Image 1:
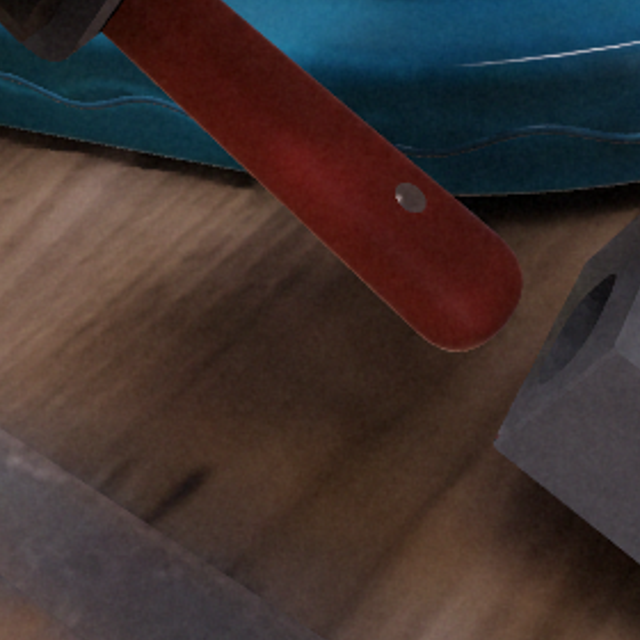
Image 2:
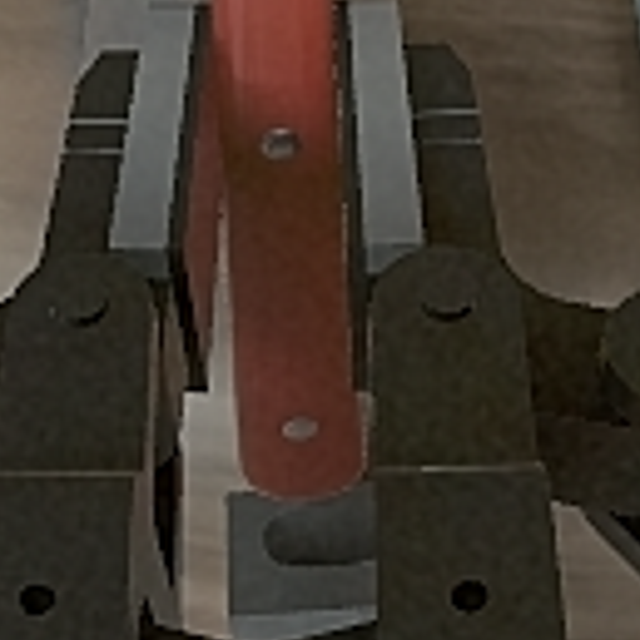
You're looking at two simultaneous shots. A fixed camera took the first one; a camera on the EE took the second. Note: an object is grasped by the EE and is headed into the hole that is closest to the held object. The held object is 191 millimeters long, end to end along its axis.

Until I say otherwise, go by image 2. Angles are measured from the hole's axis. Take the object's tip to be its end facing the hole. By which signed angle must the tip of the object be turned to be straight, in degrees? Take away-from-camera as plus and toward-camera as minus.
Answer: -5°

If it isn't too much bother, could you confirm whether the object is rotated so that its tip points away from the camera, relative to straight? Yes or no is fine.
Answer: Yes

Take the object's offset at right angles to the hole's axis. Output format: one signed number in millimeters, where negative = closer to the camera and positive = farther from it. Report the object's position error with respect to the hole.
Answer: 4.4

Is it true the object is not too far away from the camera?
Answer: No

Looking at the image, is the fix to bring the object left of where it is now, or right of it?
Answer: The fix is to bring it right.
